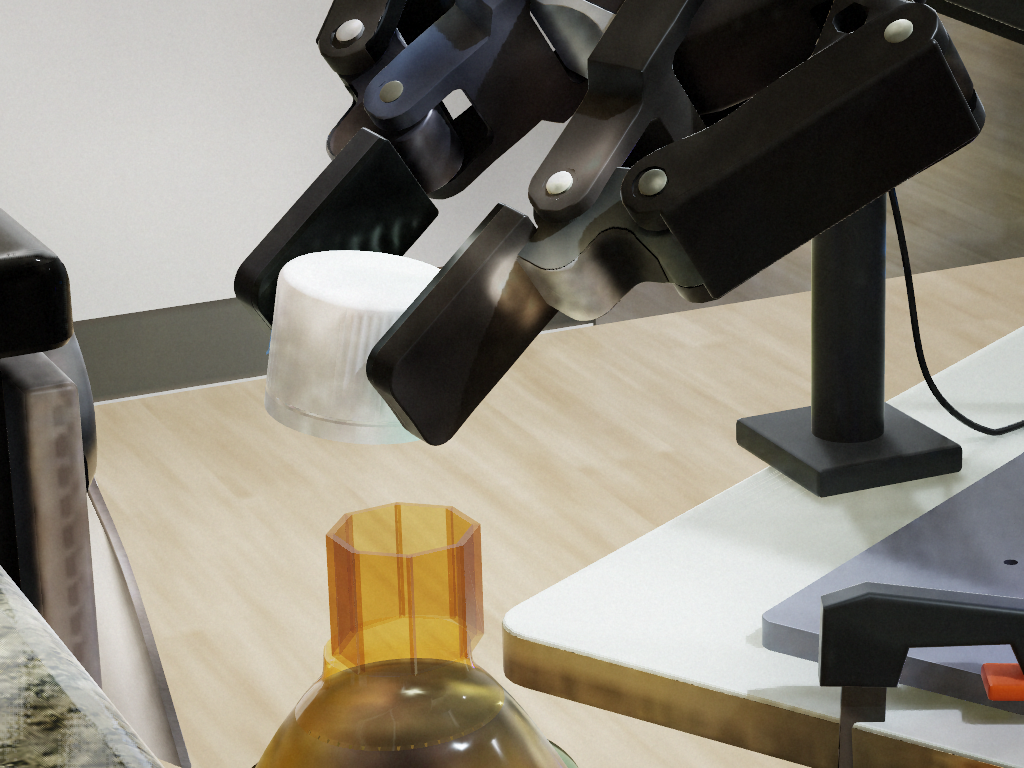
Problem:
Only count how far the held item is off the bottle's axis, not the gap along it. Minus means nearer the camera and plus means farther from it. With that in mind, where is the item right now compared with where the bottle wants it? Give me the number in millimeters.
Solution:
+1.9 mm

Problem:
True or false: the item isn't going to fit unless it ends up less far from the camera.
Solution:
True

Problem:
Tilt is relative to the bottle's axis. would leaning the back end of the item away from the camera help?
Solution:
yes

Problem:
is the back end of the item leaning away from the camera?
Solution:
no

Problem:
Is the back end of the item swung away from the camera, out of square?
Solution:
No

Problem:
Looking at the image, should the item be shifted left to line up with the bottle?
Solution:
No

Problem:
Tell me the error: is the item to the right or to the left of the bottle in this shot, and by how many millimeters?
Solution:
To the left, 7.2 millimeters

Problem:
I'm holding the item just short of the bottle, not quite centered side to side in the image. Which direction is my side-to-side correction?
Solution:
Rightward.

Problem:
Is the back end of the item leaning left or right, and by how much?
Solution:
Right, 8°
